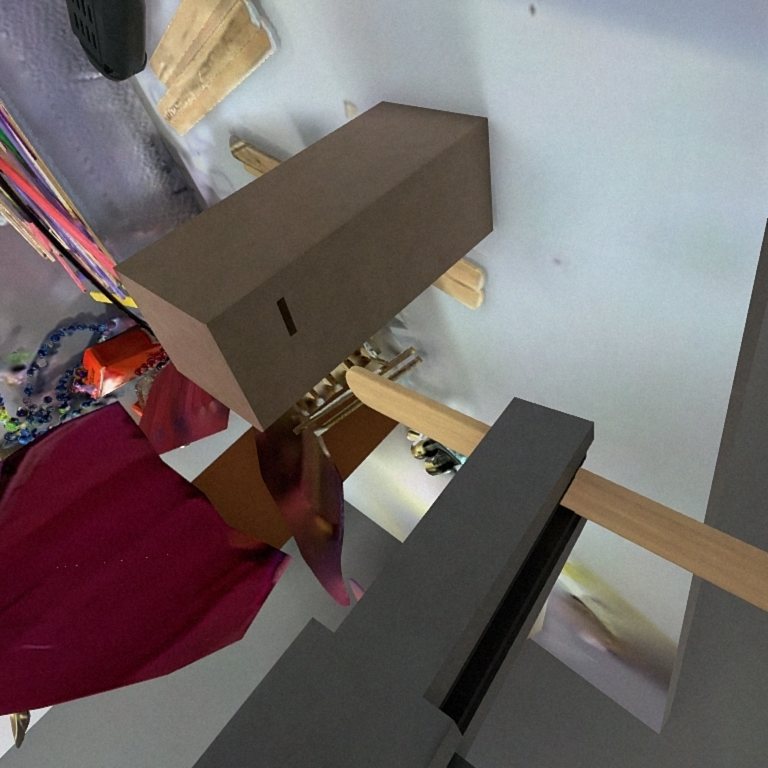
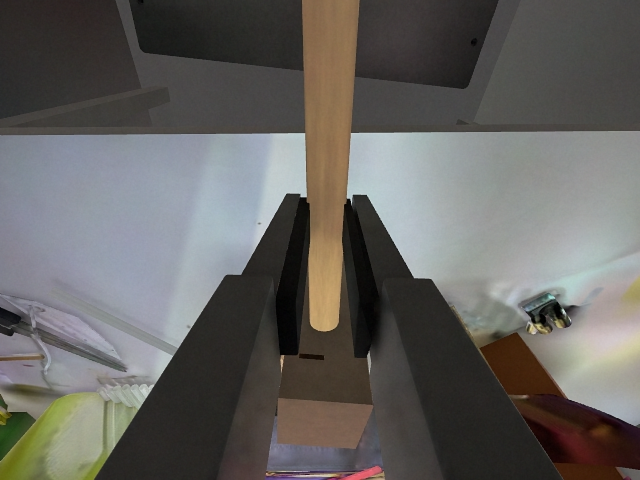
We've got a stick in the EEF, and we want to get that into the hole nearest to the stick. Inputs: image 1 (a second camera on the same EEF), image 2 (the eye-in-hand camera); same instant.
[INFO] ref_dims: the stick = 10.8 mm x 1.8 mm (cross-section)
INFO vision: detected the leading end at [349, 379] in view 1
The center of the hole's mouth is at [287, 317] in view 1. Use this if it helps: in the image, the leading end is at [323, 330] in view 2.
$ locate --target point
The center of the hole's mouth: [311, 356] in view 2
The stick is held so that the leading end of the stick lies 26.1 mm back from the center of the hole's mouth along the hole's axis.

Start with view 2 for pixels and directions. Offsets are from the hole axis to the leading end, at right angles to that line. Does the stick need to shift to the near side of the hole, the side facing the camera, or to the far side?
far

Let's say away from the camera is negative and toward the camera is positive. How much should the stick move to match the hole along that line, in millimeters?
-5 mm

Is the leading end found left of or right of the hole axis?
right

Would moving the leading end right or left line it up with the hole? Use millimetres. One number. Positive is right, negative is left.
-3

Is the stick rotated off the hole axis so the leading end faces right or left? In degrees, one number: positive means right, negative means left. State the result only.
5

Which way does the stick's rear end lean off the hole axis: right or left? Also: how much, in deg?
left, 5 degrees

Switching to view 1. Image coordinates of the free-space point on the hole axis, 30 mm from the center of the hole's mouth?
[374, 362]

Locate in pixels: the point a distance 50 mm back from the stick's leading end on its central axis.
[551, 478]

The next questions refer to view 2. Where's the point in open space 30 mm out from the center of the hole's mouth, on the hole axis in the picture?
[317, 312]

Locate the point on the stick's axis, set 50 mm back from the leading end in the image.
[326, 216]

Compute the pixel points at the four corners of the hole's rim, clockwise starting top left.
[299, 353], [324, 355], [324, 360], [298, 358]

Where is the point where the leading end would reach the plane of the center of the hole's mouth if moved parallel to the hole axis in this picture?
[317, 367]

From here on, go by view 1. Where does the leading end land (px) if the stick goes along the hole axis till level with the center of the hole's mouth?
[275, 338]

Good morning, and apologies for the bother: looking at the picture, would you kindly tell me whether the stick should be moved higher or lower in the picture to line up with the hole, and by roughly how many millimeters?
Higher, by 6 mm
